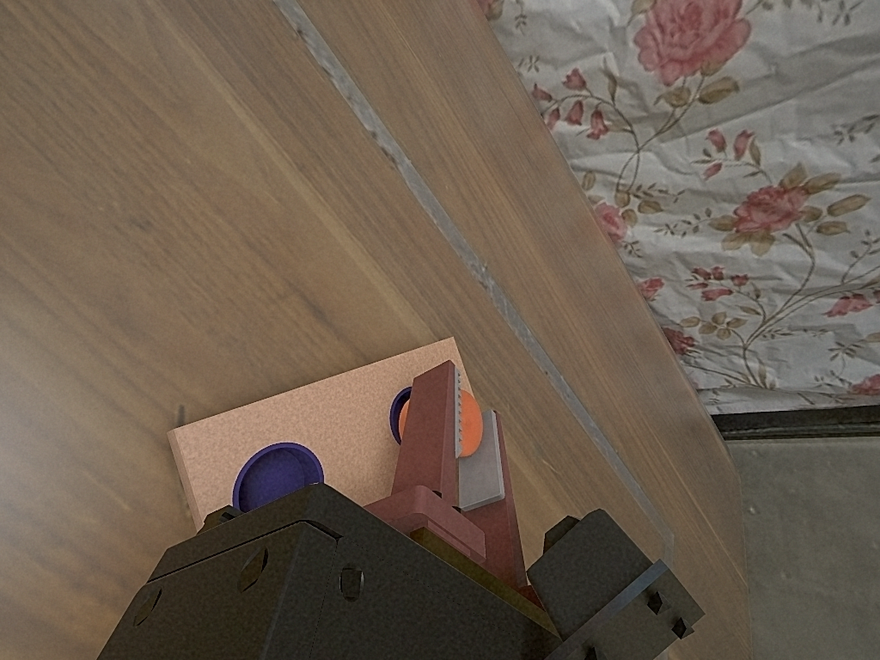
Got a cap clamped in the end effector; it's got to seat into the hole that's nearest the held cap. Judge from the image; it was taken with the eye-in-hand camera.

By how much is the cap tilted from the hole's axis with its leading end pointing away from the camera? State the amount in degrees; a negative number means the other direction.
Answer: -9

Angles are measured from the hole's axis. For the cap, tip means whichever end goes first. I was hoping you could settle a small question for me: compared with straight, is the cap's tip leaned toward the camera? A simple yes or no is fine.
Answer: Yes

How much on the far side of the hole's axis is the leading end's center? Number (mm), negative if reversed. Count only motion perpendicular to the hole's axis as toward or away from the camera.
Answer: -6.8

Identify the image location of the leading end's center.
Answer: [420, 426]

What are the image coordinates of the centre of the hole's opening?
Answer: [417, 418]

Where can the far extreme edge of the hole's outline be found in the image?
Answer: [438, 416]

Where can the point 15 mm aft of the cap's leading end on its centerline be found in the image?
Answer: [446, 423]

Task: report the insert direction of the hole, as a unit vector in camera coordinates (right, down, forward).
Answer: [-0.66, 0.26, 0.71]

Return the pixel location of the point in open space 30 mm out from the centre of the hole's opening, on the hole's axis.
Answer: [460, 412]

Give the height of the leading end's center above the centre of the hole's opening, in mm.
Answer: 11.0

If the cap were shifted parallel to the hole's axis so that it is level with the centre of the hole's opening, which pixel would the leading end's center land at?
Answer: [406, 428]

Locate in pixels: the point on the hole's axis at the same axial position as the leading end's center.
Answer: [431, 416]
